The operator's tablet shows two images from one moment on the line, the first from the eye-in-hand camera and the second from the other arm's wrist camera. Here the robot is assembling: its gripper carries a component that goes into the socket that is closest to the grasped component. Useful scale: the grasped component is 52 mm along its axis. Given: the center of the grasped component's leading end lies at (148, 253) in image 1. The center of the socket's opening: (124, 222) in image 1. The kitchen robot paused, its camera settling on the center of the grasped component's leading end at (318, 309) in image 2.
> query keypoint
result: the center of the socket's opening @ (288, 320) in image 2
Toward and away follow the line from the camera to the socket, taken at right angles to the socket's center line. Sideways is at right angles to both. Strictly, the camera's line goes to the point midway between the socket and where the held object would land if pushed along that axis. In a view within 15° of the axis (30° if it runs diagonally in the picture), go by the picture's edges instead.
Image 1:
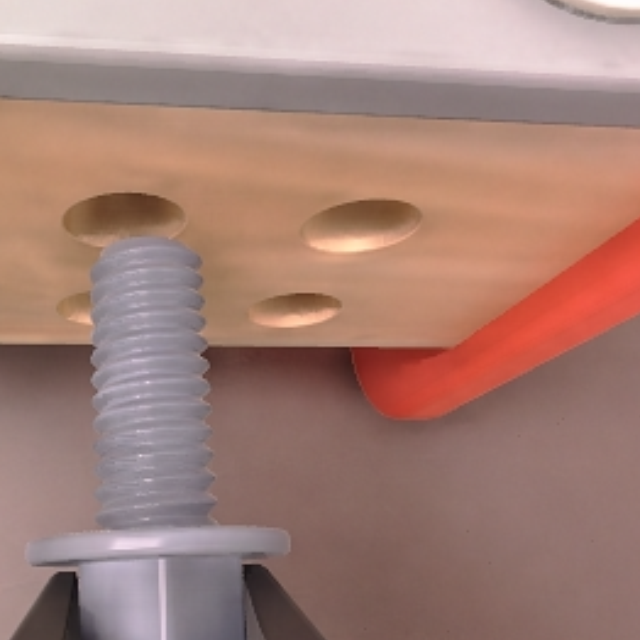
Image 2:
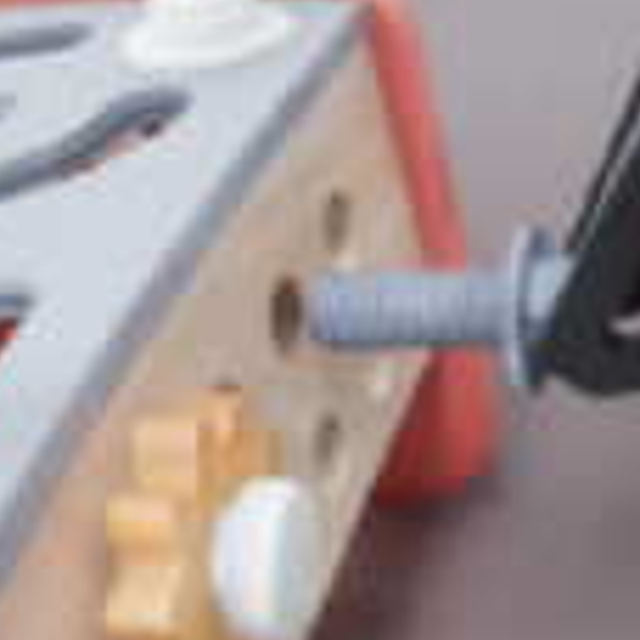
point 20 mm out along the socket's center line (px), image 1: (127, 356)
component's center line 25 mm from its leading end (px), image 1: (156, 430)
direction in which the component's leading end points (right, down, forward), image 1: [-0.04, -0.95, 0.31]
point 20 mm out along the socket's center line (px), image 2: (391, 313)
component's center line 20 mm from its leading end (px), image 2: (422, 306)
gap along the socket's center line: 0.005 m
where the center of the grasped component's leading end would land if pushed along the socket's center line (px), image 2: (294, 311)
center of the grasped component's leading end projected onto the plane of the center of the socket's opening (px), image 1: (147, 223)

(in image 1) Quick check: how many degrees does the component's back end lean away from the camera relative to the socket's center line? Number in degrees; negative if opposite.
2

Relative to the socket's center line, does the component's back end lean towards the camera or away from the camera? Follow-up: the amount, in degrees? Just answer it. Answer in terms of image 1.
2° away

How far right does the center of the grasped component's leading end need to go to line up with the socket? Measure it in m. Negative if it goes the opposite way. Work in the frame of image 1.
-0.003

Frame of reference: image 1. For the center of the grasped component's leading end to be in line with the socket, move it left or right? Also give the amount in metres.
0.003 m left
